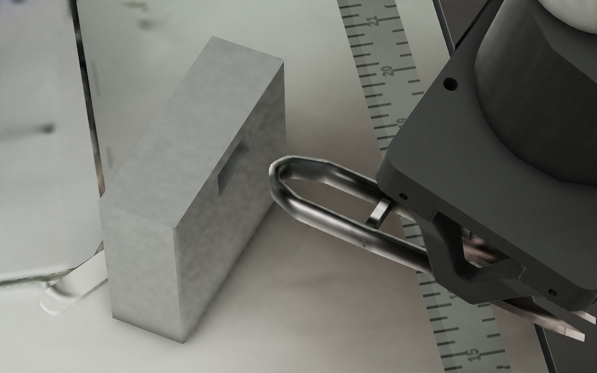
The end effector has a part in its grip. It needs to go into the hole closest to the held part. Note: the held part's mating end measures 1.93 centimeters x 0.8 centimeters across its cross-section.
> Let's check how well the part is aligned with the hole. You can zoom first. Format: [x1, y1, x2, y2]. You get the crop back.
[190, 60, 500, 370]
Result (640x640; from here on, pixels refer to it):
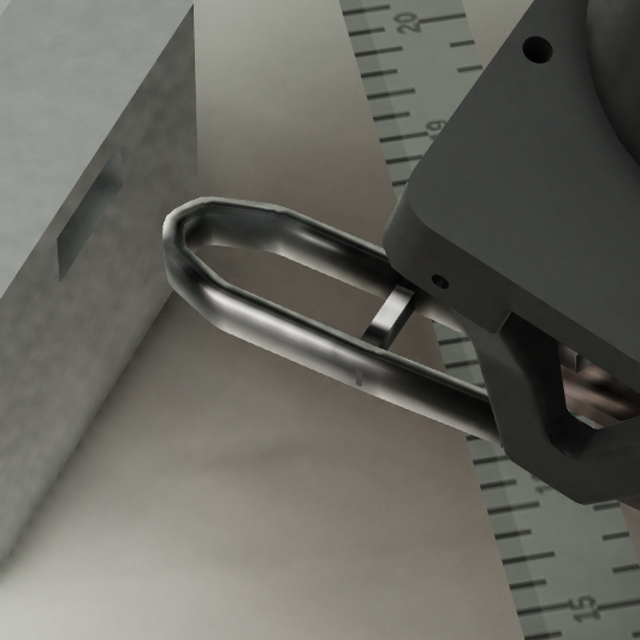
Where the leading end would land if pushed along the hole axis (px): [87, 203]
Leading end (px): [169, 231]
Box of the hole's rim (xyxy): [56, 141, 122, 283]
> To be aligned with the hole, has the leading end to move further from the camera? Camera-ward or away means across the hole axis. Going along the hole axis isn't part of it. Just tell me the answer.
Yes
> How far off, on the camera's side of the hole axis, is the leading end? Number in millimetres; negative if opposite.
2.7
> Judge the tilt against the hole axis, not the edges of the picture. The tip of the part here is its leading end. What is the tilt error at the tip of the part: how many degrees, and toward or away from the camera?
4° away from the camera
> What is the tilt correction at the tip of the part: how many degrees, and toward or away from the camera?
4° toward the camera
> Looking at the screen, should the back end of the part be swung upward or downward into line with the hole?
upward
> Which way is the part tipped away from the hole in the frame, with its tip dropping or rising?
rising
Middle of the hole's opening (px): [90, 212]
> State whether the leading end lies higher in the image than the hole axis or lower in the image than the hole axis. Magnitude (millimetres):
1.2 mm higher
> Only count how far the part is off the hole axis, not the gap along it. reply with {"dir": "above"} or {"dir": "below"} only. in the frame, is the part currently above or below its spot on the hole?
{"dir": "above"}
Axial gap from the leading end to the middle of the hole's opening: 13.7 mm
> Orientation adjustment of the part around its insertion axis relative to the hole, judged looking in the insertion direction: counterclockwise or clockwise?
clockwise
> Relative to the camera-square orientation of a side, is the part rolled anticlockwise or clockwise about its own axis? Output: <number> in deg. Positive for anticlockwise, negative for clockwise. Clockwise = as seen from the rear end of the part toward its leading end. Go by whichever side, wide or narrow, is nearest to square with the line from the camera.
-32
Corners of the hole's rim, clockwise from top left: [120, 141], [122, 186], [59, 283], [56, 238]
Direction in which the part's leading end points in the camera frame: [-0.85, -0.39, 0.36]
